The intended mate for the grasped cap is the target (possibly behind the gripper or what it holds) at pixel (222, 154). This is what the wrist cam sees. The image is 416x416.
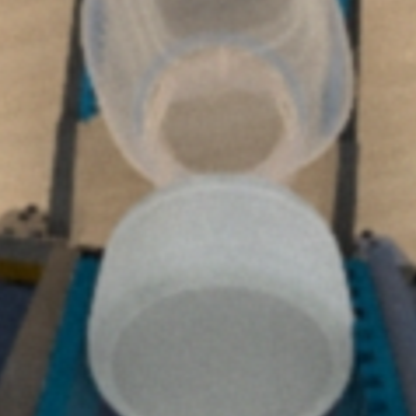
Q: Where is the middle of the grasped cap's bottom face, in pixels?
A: (221, 265)
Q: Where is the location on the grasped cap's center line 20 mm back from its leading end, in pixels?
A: (221, 361)
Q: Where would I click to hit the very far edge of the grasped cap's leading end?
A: (222, 348)
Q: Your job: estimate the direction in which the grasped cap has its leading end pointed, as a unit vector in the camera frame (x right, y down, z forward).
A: [0.03, -0.33, 0.94]
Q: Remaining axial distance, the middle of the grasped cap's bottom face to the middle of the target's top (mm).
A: 23.7 mm
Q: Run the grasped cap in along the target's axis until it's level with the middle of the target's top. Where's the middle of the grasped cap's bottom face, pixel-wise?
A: (221, 194)
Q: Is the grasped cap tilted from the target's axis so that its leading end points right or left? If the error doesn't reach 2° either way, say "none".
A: none
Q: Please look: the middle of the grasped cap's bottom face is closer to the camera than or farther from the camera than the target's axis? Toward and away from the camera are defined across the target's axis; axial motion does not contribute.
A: Farther
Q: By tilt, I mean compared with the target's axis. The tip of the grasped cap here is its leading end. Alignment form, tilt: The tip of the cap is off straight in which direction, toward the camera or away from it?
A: The tip is off straight by 6° toward the camera.
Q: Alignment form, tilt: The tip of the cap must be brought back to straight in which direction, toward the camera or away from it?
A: The tip must be brought back 6° away from the camera.
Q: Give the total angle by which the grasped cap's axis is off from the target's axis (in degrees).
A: 6°
